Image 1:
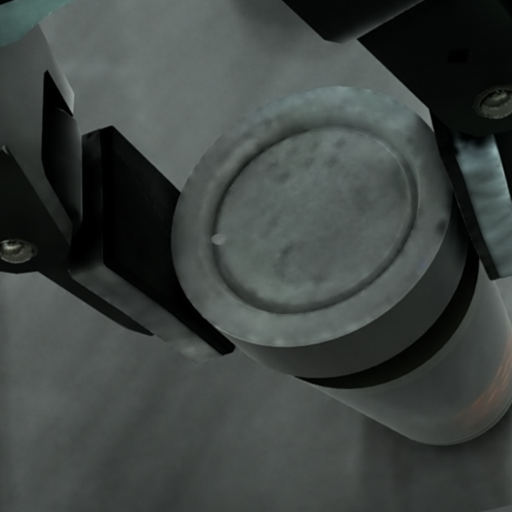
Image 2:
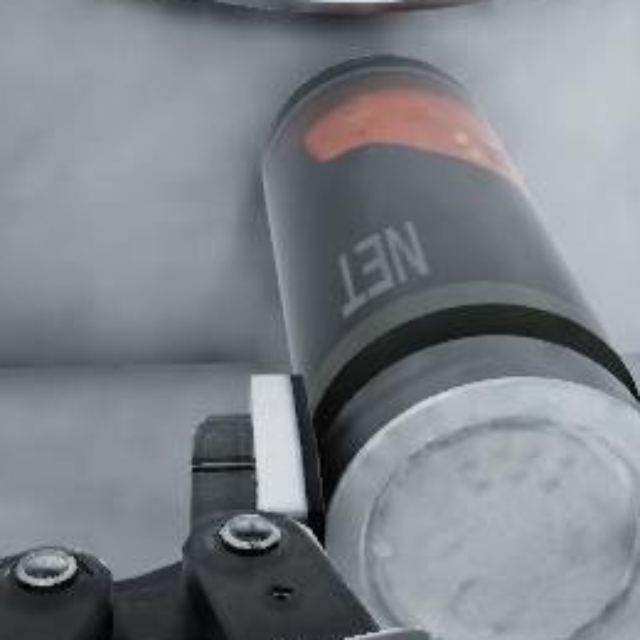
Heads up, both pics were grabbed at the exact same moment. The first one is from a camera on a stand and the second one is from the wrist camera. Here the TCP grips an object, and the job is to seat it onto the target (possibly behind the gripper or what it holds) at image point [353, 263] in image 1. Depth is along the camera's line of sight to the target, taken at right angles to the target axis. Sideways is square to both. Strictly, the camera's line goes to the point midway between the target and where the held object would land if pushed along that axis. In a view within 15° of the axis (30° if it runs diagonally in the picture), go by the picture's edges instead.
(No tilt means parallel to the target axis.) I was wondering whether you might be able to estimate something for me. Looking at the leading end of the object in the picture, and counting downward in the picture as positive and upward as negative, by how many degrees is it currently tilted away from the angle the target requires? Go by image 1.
+9°
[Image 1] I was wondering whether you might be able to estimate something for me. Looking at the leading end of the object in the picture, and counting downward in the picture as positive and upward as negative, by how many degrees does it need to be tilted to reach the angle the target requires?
-9°
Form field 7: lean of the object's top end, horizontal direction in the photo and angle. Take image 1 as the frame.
Left, 2°
